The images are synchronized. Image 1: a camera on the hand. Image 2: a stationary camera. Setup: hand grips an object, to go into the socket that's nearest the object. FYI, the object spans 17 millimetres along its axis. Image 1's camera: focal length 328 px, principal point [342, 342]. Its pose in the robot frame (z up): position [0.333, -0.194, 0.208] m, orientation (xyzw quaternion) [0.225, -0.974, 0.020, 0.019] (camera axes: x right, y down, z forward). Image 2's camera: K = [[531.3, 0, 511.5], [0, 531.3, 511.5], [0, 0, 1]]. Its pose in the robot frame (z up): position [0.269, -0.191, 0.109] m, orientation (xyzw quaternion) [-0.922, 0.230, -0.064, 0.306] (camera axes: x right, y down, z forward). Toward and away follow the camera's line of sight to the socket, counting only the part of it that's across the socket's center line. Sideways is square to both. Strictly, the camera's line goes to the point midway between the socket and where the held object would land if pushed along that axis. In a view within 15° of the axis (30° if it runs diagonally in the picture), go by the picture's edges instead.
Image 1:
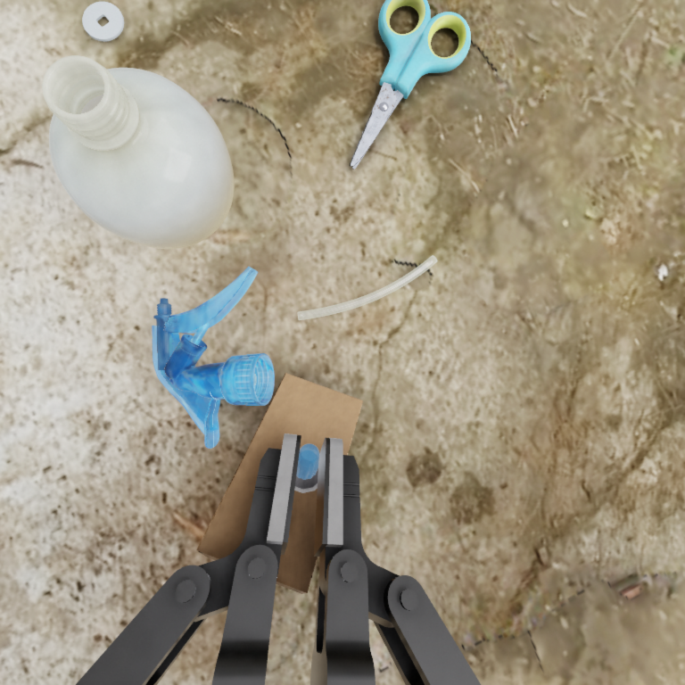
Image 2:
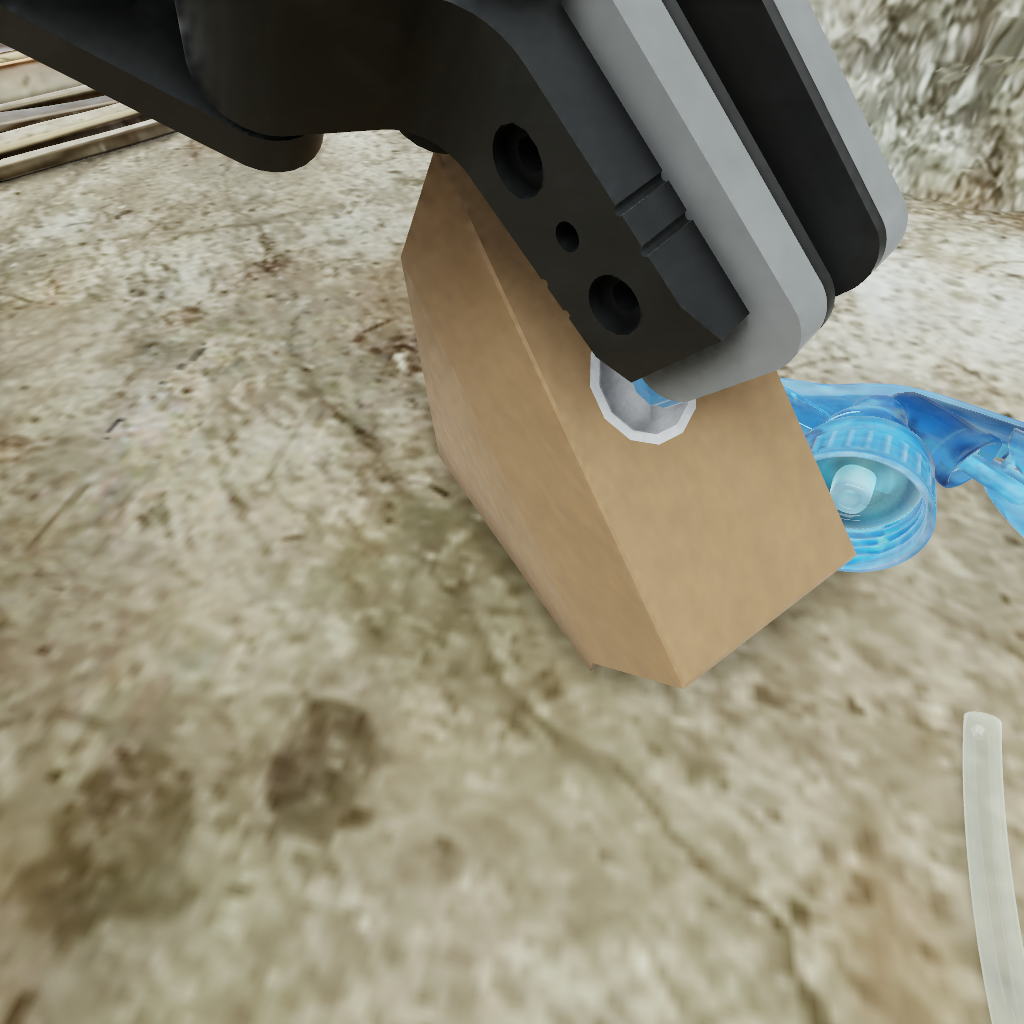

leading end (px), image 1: [305, 467]
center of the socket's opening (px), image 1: [304, 469]
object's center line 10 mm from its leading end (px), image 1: [307, 458]
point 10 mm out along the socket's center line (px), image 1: [306, 462]
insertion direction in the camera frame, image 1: [-0.17, 0.60, 0.78]
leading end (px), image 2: [657, 372]
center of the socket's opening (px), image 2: [645, 381]
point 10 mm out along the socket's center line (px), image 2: [687, 357]
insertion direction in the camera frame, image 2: [-0.37, 0.12, 0.92]
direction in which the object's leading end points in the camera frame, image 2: [-0.40, 0.05, 0.91]
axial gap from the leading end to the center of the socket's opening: 3.3 mm
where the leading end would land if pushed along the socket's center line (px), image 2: [644, 379]
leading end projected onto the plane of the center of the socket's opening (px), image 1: [304, 469]
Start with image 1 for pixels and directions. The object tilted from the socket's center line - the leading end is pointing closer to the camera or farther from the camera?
closer
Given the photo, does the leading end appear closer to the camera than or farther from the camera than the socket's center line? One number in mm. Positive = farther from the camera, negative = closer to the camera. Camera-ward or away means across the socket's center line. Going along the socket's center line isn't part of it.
-0.3
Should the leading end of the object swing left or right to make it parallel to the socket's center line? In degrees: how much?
0°
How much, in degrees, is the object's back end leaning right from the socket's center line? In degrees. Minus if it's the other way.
0
